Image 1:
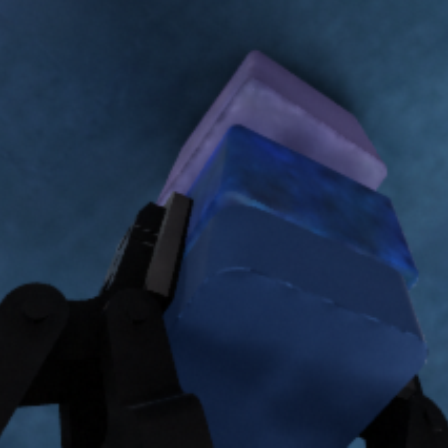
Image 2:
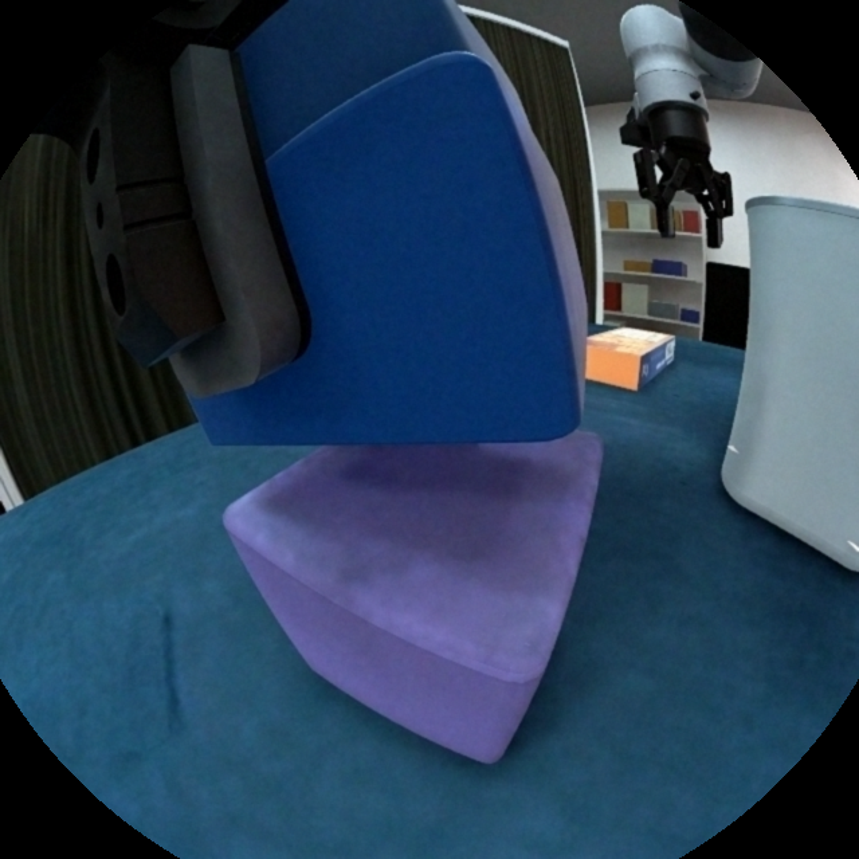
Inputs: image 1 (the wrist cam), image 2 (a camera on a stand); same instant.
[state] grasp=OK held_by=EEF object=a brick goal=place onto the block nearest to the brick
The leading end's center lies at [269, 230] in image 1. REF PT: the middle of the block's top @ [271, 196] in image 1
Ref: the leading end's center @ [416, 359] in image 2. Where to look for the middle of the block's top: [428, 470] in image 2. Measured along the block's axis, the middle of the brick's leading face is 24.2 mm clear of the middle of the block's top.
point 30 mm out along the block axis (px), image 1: [272, 239]
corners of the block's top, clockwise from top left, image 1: [249, 79], [389, 173], [291, 303], [149, 220]
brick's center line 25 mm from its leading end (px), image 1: [269, 291]
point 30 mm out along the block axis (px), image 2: [415, 330]
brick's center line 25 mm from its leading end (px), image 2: [378, 234]
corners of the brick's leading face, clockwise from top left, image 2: [206, 446], [376, 340], [587, 304], [581, 443]
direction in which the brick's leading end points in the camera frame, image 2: [0.27, 0.87, 0.41]
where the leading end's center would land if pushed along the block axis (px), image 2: [427, 467]
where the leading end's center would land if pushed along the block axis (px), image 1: [268, 196]
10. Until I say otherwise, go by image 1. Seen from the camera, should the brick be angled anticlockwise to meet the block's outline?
No
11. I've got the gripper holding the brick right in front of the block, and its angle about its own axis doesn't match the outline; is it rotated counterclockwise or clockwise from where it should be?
It's rotated 4° counterclockwise from where it should be.
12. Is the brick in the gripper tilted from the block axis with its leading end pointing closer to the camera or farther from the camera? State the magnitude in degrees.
11° closer
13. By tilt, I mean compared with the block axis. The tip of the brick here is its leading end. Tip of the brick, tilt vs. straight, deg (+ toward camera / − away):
11°
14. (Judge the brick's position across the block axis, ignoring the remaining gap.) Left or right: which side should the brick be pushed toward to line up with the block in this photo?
right
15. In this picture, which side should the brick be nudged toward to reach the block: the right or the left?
It should be nudged toward the right.
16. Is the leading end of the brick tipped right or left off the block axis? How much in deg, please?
0°
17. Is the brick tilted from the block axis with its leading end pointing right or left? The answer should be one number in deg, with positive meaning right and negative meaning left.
0
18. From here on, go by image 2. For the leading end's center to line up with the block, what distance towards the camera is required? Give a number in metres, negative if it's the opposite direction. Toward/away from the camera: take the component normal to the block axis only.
0.0012
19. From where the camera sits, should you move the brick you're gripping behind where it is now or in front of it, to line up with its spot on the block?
In front
